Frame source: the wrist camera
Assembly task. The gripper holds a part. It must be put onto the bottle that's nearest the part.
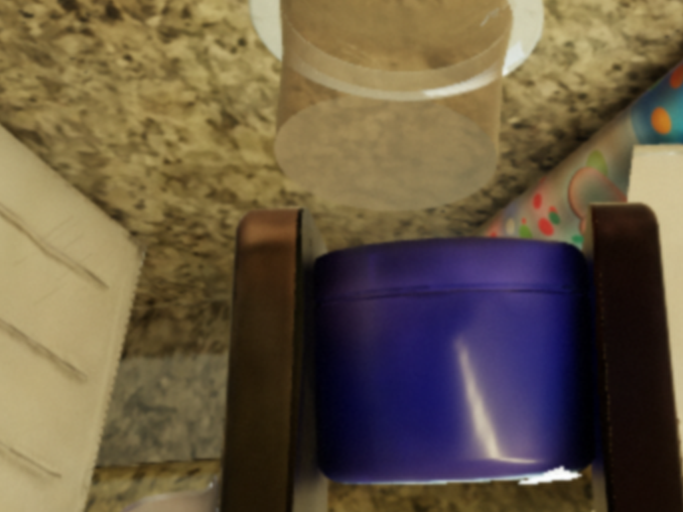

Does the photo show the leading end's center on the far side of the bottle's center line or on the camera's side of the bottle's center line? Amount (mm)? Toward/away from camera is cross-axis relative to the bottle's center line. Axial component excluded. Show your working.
Leading end at (447, 256), bottle at (385, 157)
Gap along the axis ≈ 5.1 mm
Pushed straight on, it lands at (448, 214)
Its miss has a component of 53.3 px away from the camera
Scale that way ≈ 4.75 px/mm
Offset = 53.3 / 4.75 = 11.2 mm
=> 11.2 mm to the far side
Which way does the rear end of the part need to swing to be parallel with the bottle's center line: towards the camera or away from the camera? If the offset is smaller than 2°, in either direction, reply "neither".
towards
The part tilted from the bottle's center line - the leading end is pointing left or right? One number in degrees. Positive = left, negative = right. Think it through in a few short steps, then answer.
Leading end at (447, 256)
20 mm back along its center line: (456, 458)
If it were straight, that would be at (441, 447)
The difference has a component of 17.9 px right
At about 10.11 px/mm, that's 17.9 / 10.11 = 1.8 mm
Its rear end leans asin(1.8 / 20) = 5° that way, so its leading end points left
=> 5
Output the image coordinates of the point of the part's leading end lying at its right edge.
(584, 251)
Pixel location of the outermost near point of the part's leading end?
(456, 235)
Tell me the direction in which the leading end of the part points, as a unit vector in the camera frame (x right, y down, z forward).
[-0.04, -0.93, 0.36]
